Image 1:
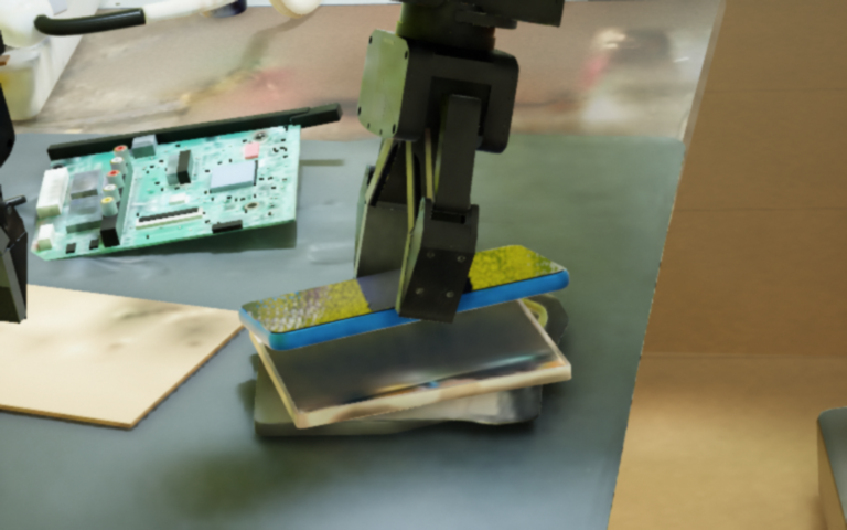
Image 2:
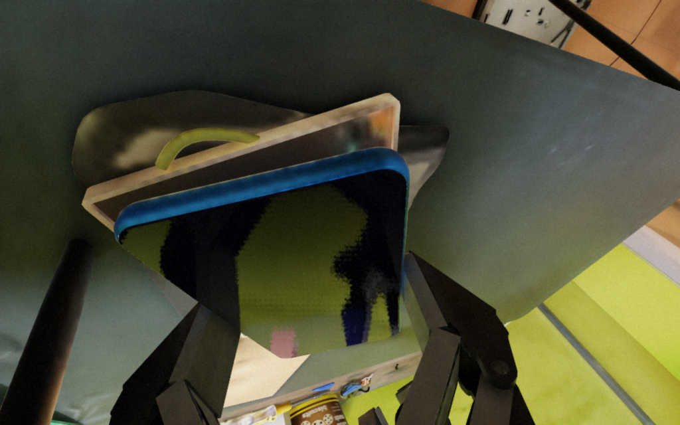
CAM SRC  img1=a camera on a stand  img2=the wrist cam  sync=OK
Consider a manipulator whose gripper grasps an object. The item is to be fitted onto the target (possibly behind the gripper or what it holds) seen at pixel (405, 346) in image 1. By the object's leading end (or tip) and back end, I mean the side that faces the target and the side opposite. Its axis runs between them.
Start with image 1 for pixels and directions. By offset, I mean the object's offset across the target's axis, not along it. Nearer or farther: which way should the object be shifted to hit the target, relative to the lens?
Farther
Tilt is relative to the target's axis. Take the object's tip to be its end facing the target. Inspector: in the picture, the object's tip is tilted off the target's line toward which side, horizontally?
Right
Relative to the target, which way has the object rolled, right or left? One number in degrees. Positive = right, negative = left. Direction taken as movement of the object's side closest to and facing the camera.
1
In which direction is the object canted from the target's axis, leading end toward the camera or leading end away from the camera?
toward
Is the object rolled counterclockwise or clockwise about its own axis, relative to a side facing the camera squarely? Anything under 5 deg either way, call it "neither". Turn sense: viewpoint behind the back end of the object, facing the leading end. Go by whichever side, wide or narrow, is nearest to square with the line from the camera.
counterclockwise
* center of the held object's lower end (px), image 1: [403, 305]
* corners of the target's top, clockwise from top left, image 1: [252, 326], [502, 281], [567, 367], [299, 417]
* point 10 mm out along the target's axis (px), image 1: [404, 327]
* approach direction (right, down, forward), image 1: [0.07, 0.91, 0.40]
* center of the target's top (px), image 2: [298, 251]
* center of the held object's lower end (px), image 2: [313, 288]
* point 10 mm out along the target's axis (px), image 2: [303, 267]
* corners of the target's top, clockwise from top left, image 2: [88, 201], [393, 103], [392, 274], [244, 334]
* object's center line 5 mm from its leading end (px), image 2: [314, 298]
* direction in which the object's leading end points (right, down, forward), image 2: [-0.15, -0.76, 0.64]
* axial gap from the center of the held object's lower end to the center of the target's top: 2.24 cm
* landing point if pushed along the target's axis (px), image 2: [300, 250]
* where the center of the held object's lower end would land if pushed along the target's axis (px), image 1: [406, 347]
